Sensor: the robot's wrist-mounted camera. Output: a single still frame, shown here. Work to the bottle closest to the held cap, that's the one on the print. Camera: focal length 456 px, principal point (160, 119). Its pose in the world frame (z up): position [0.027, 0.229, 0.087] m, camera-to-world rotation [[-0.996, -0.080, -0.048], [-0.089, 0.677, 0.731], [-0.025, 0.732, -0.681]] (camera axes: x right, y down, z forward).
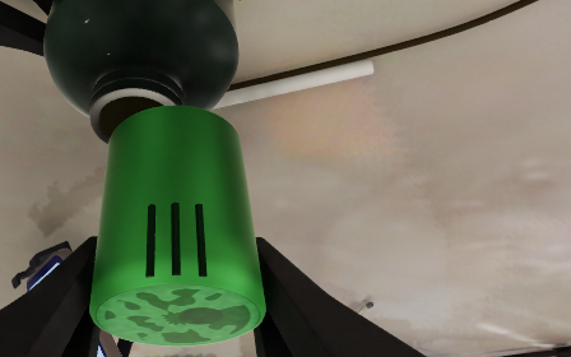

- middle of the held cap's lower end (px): (174, 151)
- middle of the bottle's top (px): (136, 125)
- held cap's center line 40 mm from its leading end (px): (177, 294)
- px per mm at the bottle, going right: 3.7
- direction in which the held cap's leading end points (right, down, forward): [0.01, -0.72, 0.69]
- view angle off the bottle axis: 48°
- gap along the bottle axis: 3 mm
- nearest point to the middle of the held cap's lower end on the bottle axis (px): (135, 134)
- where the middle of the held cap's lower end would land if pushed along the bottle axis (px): (174, 141)
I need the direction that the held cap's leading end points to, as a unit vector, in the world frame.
[0.02, 0.01, -1.00]
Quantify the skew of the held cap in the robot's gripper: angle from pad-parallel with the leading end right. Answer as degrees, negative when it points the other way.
0
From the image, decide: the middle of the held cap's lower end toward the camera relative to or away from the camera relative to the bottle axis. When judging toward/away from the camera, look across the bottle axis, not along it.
away
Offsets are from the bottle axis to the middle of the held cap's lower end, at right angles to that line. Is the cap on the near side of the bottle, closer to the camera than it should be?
No
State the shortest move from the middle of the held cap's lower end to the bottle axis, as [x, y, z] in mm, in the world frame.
[11.1, -5.7, 0.0]
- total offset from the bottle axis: 13 mm
